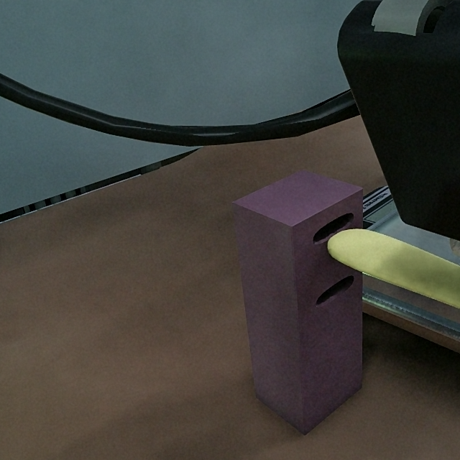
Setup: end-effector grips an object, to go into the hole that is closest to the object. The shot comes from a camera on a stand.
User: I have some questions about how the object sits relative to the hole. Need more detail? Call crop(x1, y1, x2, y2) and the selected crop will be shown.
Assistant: crop(210, 150, 460, 400)
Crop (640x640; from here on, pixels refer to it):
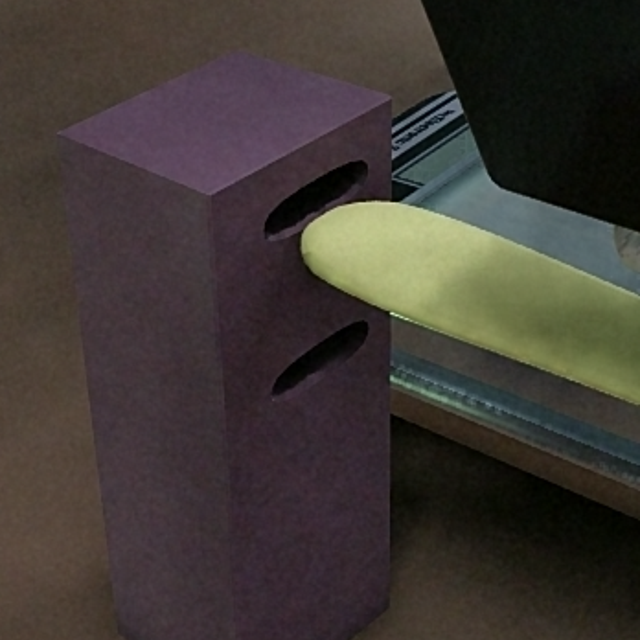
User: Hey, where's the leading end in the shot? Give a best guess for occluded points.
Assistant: x=317, y=221
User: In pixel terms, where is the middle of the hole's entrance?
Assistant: x=317, y=199
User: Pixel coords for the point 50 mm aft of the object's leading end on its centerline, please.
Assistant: x=622, y=345
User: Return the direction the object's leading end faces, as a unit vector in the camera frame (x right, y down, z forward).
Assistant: [-0.64, -0.30, 0.71]
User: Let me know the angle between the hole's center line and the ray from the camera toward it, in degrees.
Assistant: 55°
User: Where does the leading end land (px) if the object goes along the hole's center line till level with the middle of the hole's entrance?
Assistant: x=317, y=221
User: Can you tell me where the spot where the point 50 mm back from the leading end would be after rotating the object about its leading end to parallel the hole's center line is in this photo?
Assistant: x=622, y=342
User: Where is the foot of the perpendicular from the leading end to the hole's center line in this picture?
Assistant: x=318, y=200
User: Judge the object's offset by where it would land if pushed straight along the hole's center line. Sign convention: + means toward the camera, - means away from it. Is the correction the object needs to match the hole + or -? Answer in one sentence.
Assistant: The correction is +.
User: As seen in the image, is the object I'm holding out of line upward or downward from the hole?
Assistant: downward
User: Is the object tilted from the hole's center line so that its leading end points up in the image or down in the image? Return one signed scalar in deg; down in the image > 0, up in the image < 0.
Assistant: 0
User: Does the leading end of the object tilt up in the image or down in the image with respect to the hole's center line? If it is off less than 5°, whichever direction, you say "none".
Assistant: none
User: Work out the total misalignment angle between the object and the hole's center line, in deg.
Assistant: 0°
